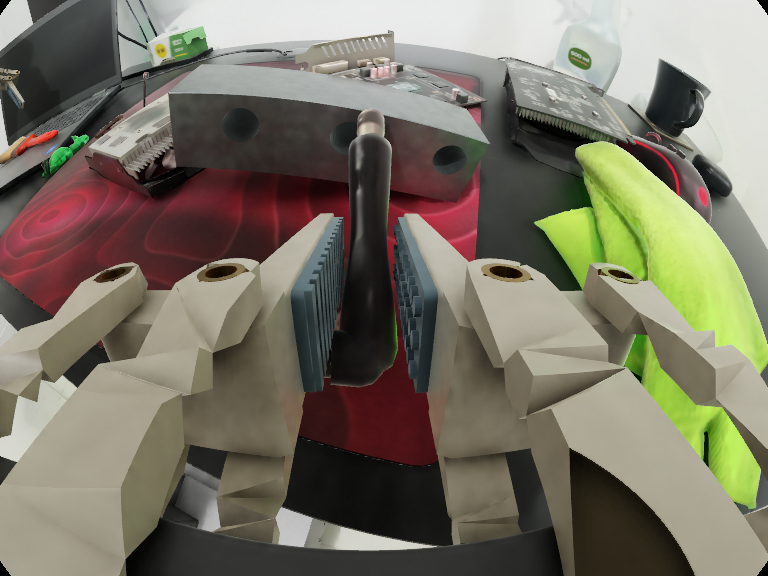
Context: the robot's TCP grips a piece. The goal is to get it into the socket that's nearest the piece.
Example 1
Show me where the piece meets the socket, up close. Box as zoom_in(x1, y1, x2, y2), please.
zoom_in(280, 40, 460, 220)
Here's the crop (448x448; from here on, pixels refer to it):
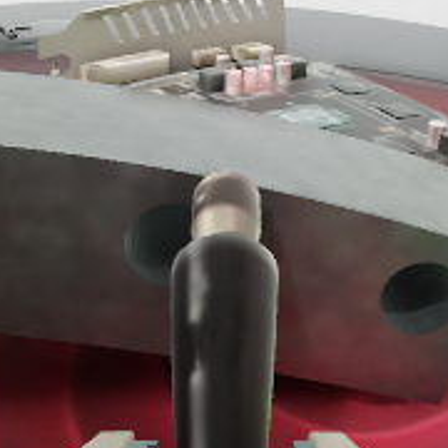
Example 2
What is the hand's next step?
Swing the piece's rear end 4.5° to the right and 8.1° toward the viewer, pivoting on its leading end. Shift the piece 10.1 mm to the left and 11.7 mm away from the viewer. Then push it straight in.
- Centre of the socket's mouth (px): [172, 245]
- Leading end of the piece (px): [226, 191]
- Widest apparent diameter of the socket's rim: 98 px
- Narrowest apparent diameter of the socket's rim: 82 px
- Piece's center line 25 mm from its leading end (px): [223, 280]
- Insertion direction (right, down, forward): [-0.08, -0.82, 0.57]
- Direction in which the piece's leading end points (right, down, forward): [0.00, -0.89, 0.45]
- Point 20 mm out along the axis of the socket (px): [173, 303]
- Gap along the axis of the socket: 2.7 mm
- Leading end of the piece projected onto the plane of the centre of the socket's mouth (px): [226, 185]
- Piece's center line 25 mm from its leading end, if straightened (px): [235, 261]
